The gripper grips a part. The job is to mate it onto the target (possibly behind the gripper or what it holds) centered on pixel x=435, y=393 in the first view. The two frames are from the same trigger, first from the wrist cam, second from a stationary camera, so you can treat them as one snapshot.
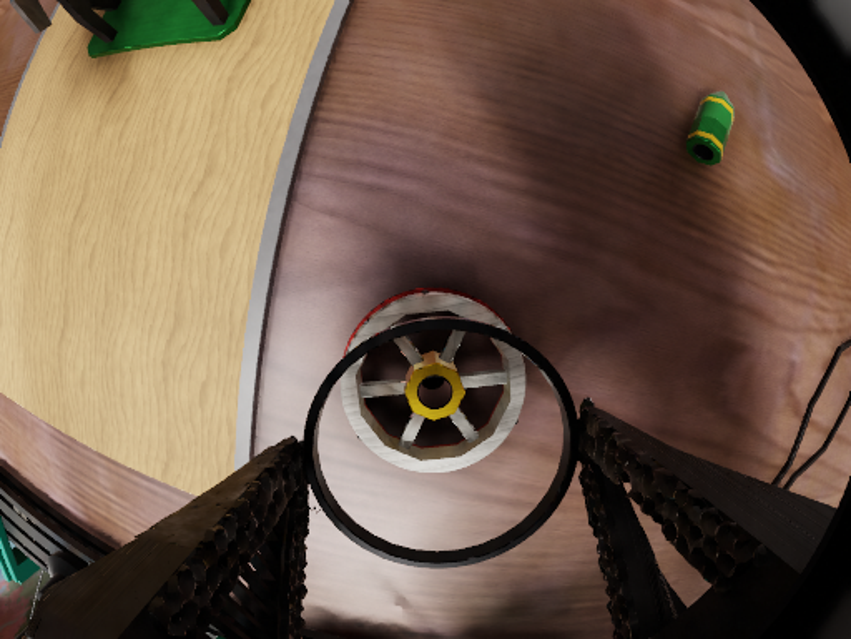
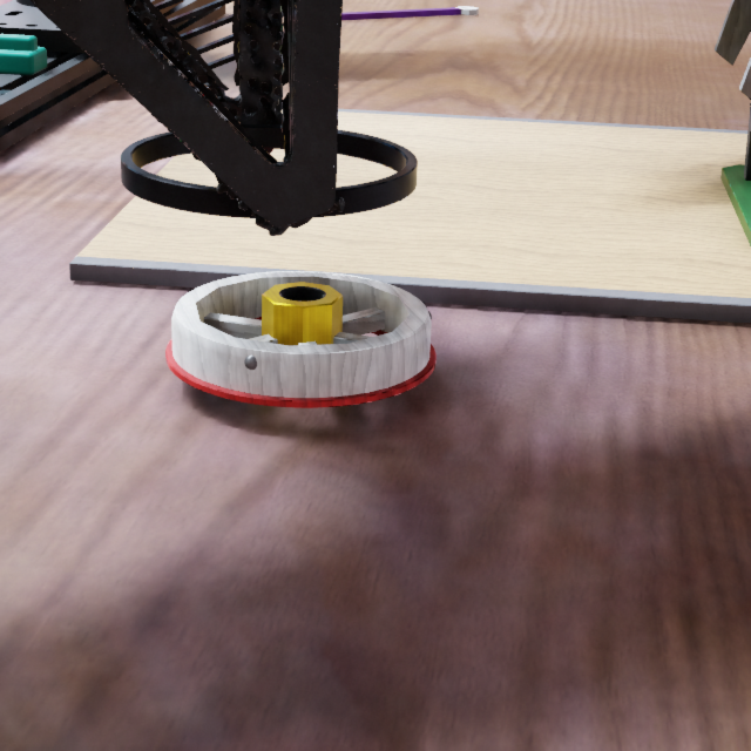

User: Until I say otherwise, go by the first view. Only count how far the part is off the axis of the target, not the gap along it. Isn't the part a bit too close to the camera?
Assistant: No
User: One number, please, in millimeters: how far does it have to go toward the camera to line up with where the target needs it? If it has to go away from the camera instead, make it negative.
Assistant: +8.4 mm
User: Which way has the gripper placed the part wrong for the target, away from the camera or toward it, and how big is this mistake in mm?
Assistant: Away from the camera, 8.4 mm.
